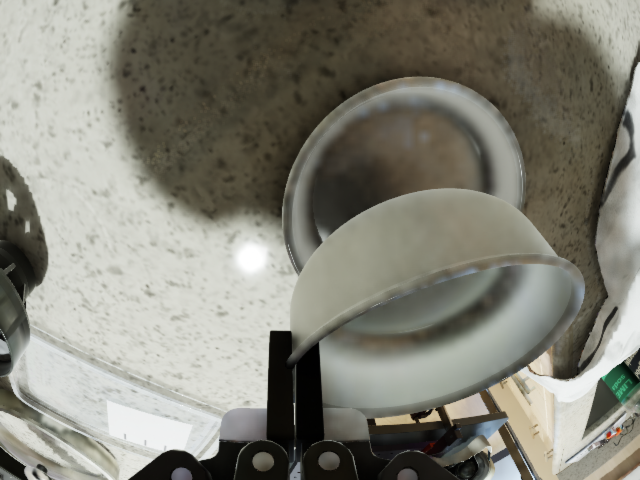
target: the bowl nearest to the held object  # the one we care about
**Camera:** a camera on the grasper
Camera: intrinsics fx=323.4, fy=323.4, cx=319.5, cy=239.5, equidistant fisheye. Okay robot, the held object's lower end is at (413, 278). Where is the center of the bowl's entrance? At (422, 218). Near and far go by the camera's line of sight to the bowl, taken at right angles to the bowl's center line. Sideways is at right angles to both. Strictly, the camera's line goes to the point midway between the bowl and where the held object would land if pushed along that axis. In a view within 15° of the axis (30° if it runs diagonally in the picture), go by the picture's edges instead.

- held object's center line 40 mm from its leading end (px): (442, 363)
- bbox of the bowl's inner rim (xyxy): [290, 85, 522, 319]
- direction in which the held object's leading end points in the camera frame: [-0.09, -0.68, 0.73]
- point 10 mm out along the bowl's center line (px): (430, 227)
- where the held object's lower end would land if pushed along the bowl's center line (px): (392, 245)
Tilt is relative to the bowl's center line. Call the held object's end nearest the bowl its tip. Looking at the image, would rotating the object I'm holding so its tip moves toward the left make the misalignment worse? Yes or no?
No
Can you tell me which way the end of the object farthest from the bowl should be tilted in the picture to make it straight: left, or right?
Right
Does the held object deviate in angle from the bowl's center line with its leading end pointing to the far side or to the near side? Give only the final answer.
near side
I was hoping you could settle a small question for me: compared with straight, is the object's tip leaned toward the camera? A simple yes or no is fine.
Yes
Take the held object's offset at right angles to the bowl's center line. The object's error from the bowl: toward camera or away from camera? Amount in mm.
Away from camera, 1 mm.
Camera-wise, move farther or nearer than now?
Nearer
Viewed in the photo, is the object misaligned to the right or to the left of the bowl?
Left
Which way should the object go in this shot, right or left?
It should go right.
